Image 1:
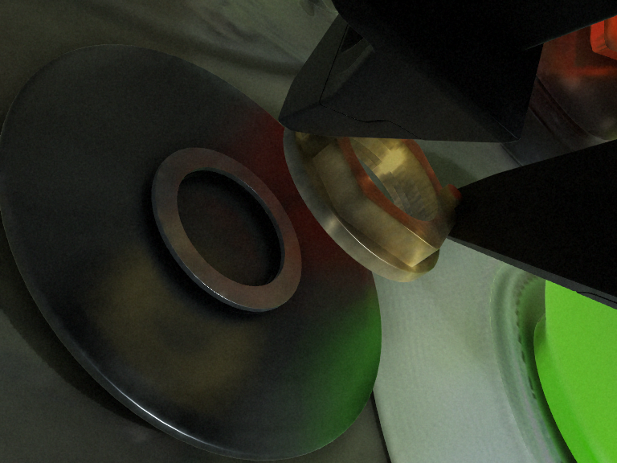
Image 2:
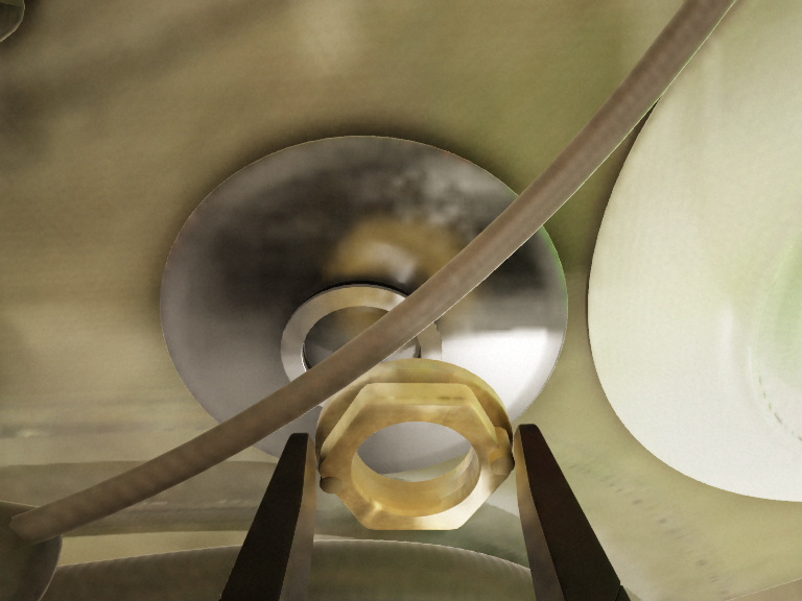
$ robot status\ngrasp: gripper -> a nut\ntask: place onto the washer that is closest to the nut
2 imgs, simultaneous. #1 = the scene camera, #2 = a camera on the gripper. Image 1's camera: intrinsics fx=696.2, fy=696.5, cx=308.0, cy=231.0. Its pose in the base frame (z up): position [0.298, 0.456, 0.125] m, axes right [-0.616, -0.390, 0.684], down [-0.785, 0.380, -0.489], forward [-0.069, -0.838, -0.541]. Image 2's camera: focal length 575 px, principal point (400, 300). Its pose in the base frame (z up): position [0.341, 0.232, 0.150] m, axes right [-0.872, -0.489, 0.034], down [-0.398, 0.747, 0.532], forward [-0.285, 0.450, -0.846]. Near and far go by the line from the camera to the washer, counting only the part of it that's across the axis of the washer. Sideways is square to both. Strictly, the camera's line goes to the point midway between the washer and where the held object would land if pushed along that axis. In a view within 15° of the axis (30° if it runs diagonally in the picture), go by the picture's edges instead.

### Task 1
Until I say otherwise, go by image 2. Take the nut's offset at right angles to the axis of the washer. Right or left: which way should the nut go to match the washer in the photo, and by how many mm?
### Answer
Left, 12.9 mm
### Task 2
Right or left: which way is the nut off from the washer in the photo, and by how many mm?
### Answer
Right, 12.9 mm
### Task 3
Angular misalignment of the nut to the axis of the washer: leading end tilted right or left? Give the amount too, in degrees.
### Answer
1° right
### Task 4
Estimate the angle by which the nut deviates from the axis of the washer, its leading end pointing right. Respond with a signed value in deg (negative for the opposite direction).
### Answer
+1
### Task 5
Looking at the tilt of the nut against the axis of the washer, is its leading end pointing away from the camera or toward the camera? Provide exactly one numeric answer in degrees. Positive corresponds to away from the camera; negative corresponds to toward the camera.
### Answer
+3
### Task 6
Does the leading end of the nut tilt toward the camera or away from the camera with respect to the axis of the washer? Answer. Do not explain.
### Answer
Away
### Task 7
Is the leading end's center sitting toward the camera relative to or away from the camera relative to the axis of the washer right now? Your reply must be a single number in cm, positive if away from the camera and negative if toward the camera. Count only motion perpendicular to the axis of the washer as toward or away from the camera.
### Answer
+0.19
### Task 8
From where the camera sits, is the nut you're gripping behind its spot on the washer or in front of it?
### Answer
Behind
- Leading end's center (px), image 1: (359, 194)
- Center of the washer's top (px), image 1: (234, 224)
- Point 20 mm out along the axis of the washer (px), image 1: (289, 181)
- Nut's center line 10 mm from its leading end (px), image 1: (391, 169)
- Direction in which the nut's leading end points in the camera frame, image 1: [-0.67, 0.54, 0.51]
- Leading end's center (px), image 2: (413, 437)
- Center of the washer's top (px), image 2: (361, 356)
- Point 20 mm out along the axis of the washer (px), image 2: (360, 405)
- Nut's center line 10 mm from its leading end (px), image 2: (415, 468)
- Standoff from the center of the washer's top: 2.94 cm
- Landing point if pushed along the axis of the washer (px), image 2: (407, 360)
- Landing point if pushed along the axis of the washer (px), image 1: (273, 256)
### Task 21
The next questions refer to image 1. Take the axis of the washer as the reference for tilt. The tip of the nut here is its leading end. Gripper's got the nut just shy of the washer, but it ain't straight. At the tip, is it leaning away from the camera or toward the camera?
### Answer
Toward
